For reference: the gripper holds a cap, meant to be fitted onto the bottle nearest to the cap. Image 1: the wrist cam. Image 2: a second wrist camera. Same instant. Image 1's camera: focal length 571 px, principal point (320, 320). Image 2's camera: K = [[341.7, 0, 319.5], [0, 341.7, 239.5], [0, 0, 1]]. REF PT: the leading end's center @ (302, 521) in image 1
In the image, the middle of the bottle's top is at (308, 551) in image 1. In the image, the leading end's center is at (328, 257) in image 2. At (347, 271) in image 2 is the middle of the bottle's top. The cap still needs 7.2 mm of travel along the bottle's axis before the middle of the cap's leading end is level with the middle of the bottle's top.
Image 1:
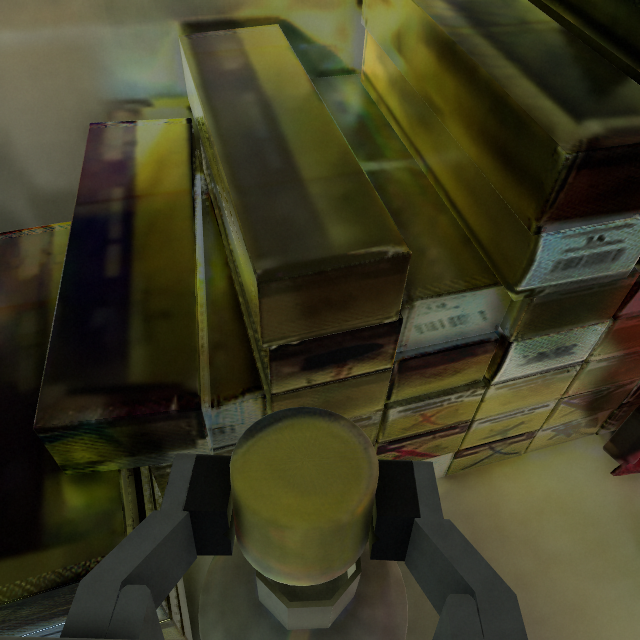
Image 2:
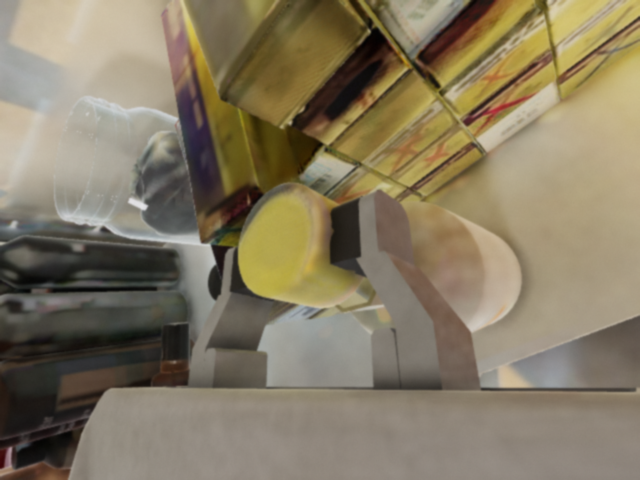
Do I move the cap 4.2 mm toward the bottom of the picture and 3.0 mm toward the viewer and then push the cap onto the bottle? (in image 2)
Not yet. Swing the cap's rear end 10° toward the bottom of the picture and 3° toward the viewer, pivoting on its leading end. Then make that move, and guide it straight on.
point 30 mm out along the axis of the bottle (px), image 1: (311, 503)
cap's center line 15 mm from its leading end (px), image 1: (303, 485)
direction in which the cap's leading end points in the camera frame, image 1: [-0.04, 0.78, 0.62]
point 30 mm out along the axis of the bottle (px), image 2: (285, 268)
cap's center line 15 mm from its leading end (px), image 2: (297, 245)
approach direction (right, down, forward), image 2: [0.62, 0.10, 0.78]
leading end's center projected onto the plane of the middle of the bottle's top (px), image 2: (341, 258)
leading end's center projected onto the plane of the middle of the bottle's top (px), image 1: (302, 532)
